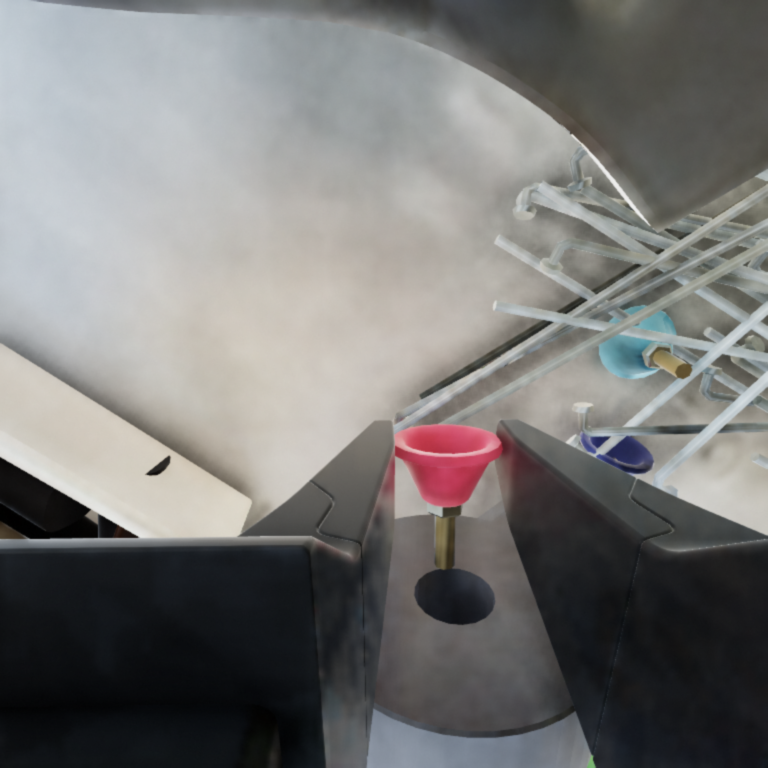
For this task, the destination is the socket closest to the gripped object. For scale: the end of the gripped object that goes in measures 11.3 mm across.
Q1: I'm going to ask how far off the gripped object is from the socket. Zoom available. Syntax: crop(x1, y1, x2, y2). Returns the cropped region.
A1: crop(350, 410, 620, 680)
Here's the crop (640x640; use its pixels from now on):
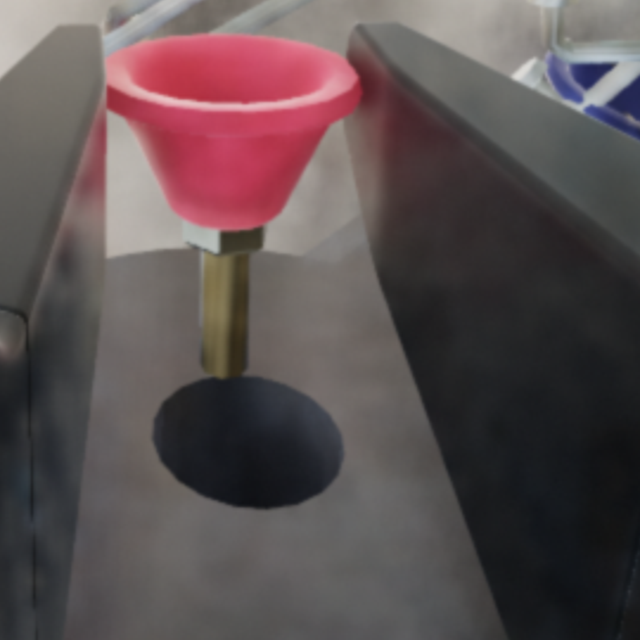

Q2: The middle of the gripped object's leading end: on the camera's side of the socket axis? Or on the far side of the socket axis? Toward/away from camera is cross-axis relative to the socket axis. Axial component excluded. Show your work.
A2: Leading end at (224, 365), socket at (247, 437)
Gap along the axis ≈ 4.9 mm
Pushed straight in, it lands at (221, 410)
Its miss has a component of 23.5 px away from the camera
Scale that way ≈ 7.47 px/mm
Offset = 23.5 / 7.47 = 3.1 mm
Final answer: Far side

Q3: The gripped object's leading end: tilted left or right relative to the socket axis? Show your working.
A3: Leading end at (224, 365)
20 mm back along its center line: (226, 158)
If it were straight, that would be at (236, 171)
The difference has a component of 11.1 px left
At about 11.58 px/mm, that's 11.1 / 11.58 = 1.0 mm
Its rear end leans asin(1.0 / 20) = 3° that way, so its leading end points right
Final answer: Right

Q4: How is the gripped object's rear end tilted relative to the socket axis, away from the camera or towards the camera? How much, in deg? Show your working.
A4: Leading end at (224, 365)
20 mm back along its center line: (226, 158)
If it were straight, that would be at (236, 171)
The difference has a component of 13.3 px away from the camera
At about 5.58 px/mm, that's 13.3 / 5.58 = 2.4 mm
Its rear end leans asin(2.4 / 20) = 7° that way, so its leading end points towards the camera
Final answer: Away, 7°
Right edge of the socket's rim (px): (344, 449)
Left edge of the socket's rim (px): (152, 425)
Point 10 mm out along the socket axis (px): (254, 343)
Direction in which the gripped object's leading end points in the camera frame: [0.01, 0.98, 0.20]
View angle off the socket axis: 50°
